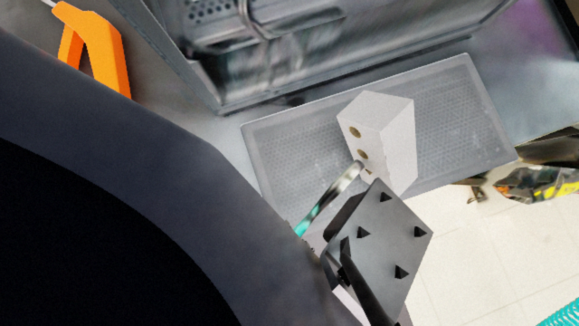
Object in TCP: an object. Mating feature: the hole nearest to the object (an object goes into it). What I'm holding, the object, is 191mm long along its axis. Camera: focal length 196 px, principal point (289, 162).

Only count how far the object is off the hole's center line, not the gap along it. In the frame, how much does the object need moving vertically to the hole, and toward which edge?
4.5 mm, toward the top edge
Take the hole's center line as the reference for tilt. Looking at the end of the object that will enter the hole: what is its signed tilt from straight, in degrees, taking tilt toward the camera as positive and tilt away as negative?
-8°
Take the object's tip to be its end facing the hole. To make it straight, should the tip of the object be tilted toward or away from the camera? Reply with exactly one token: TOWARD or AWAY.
TOWARD
